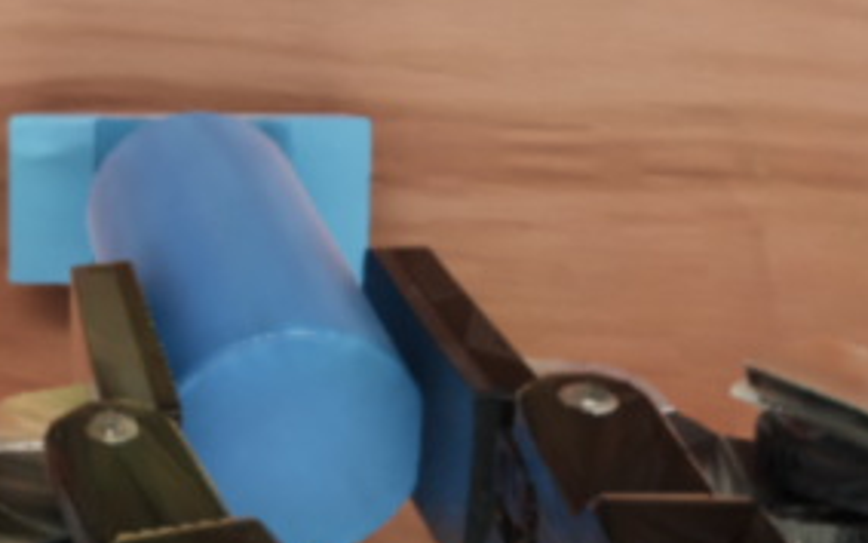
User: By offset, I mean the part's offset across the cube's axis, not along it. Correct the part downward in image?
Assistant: Yes
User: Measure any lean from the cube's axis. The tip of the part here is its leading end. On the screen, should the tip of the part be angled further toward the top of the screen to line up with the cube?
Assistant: No
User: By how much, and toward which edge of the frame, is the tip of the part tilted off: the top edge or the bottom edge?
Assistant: 20° toward the top edge
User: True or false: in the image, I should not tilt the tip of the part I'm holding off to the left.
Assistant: True
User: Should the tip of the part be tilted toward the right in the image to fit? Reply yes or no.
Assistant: yes
